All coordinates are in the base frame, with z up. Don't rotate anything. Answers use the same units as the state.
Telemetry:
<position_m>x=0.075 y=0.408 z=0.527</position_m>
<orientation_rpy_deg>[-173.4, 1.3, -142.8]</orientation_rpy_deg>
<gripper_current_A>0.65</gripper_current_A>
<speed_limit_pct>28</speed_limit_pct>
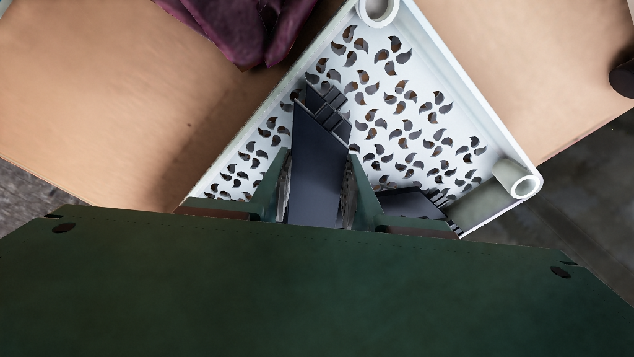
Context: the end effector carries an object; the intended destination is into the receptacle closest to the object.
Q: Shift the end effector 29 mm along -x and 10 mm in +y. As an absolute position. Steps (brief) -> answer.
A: Now at x=0.075 y=0.408 z=0.527
Move by x=-0.029 y=0.010 z=0.000
x: 0.075 - 0.029 = 0.046
y: 0.408 + 0.010 = 0.418
z: 0.527 + 0.000 = 0.527
=> x=0.046 y=0.418 z=0.527
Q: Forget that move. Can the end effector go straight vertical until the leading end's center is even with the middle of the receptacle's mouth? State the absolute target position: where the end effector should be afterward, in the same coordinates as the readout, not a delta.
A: x=0.075 y=0.408 z=0.516
